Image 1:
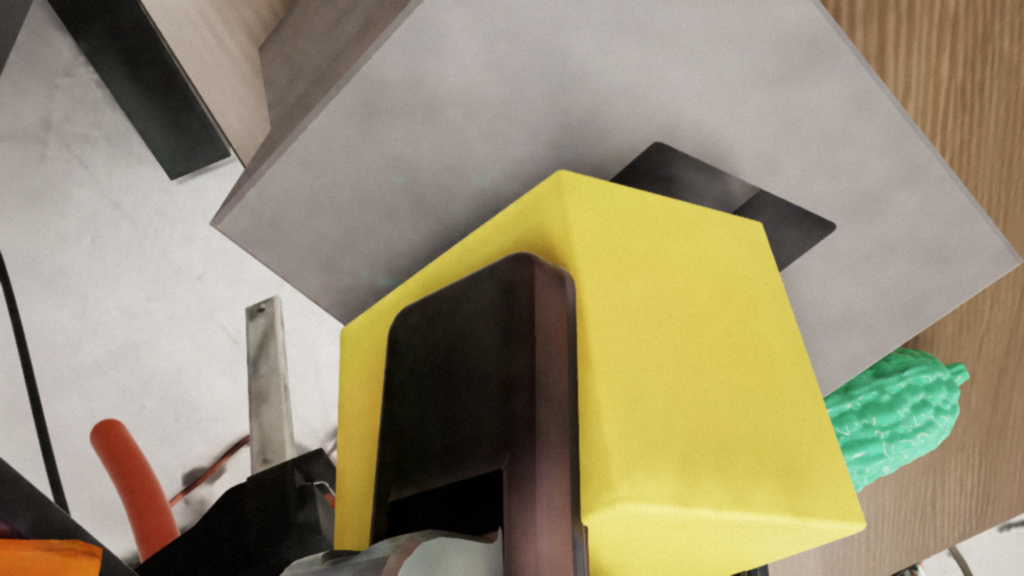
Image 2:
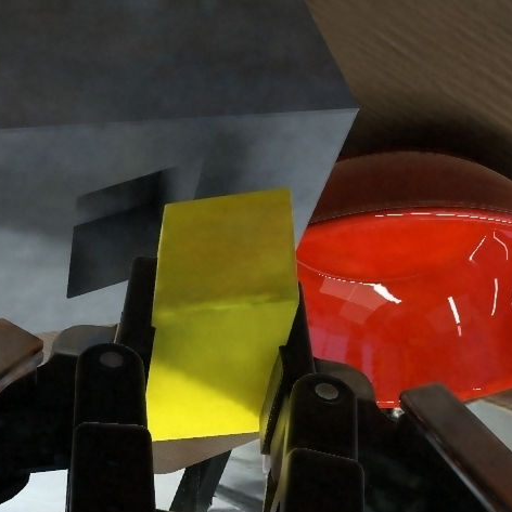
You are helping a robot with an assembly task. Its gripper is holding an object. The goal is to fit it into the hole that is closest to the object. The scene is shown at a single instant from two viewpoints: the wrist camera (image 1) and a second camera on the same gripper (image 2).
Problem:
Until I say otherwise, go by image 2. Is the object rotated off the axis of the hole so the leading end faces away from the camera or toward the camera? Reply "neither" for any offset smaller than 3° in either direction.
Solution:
Away
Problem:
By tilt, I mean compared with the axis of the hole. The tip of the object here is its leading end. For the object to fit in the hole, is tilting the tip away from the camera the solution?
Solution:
No
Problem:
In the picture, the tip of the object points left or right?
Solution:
right
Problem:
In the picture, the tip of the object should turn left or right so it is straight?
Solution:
left
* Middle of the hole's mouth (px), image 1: (639, 275)
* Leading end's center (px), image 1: (542, 278)
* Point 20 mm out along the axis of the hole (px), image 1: (662, 355)
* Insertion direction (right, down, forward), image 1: [-0.02, -0.51, 0.86]
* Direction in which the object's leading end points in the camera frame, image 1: [-0.11, -0.81, 0.58]
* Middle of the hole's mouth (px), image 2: (130, 233)
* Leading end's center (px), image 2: (213, 262)
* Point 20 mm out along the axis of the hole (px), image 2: (149, 300)
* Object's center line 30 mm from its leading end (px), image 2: (208, 351)
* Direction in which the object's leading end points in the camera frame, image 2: [0.07, -0.67, 0.74]
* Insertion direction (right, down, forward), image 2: [-0.25, -0.82, 0.52]
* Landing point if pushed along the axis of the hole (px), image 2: (197, 215)
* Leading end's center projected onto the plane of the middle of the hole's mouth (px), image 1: (537, 225)
